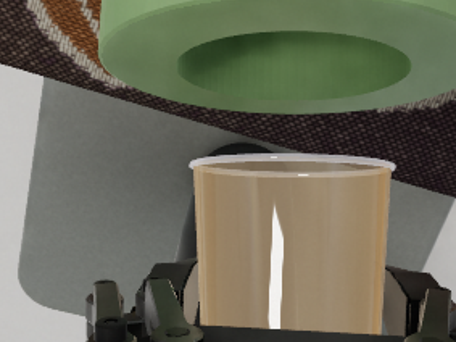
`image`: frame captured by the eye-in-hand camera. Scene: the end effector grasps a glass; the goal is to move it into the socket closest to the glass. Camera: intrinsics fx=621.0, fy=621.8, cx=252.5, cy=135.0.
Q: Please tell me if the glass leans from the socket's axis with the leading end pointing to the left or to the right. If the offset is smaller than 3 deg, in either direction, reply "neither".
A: neither

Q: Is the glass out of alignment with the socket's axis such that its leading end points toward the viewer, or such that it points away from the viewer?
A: toward

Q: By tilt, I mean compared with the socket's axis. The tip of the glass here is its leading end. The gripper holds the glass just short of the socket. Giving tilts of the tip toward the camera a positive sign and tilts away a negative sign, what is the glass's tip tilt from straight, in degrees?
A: +3°

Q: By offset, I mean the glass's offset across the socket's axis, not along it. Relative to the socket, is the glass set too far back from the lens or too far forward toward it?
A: Too far back from the lens, 24 mm.

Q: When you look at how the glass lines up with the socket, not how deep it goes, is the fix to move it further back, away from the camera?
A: No
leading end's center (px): (291, 164)
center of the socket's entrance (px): (292, 72)
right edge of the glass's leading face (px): (394, 165)
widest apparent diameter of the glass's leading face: 206 px
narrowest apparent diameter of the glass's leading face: 19 px
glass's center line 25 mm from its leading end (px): (290, 235)
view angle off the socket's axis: 73 deg
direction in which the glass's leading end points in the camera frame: [0.02, -0.99, 0.14]
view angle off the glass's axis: 85 deg
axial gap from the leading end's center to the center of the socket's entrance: 26 mm
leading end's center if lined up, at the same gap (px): (291, 153)
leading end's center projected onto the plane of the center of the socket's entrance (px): (291, 91)
